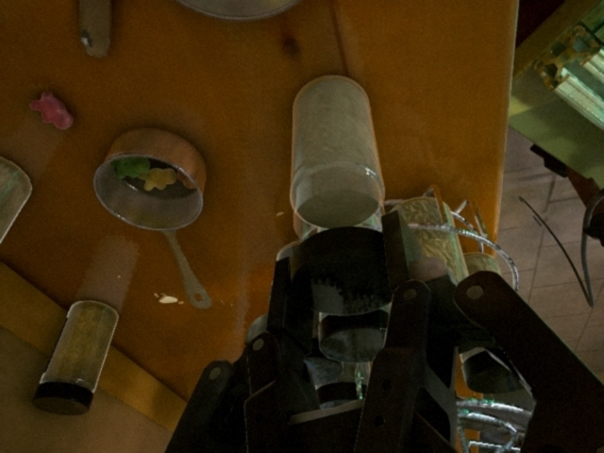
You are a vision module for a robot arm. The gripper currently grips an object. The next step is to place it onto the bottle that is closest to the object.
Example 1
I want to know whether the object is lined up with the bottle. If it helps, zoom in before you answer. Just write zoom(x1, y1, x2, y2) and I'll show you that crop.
zoom(260, 130, 440, 310)
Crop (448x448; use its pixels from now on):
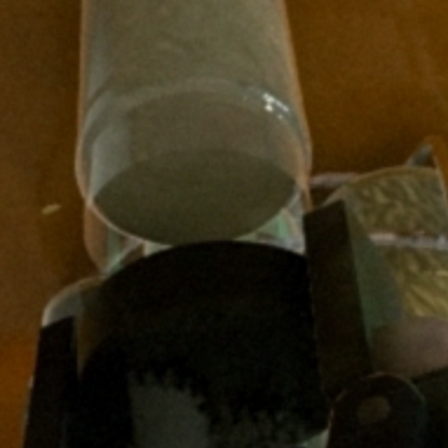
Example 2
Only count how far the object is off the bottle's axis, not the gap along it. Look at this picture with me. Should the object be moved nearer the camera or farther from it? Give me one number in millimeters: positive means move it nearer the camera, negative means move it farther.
+3 mm
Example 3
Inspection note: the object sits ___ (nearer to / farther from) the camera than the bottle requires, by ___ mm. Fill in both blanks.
Farther from, 3 mm
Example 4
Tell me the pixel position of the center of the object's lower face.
[214, 329]
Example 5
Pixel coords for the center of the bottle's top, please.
[194, 179]
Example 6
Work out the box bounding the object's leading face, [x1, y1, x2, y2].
[79, 239, 352, 404]
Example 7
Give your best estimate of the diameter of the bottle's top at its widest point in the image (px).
206 px
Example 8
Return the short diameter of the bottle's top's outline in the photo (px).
145 px
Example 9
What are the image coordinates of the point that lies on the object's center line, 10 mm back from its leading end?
[219, 380]
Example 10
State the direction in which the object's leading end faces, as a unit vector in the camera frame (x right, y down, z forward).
[-0.01, -0.75, 0.66]
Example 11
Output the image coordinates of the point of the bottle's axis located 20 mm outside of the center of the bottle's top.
[199, 262]
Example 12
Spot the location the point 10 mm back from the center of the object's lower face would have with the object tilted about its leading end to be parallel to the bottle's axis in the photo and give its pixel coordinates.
[218, 380]
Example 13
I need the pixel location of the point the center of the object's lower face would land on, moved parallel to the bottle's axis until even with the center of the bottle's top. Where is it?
[203, 188]
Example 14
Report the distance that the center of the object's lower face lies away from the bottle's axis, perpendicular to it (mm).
3 mm
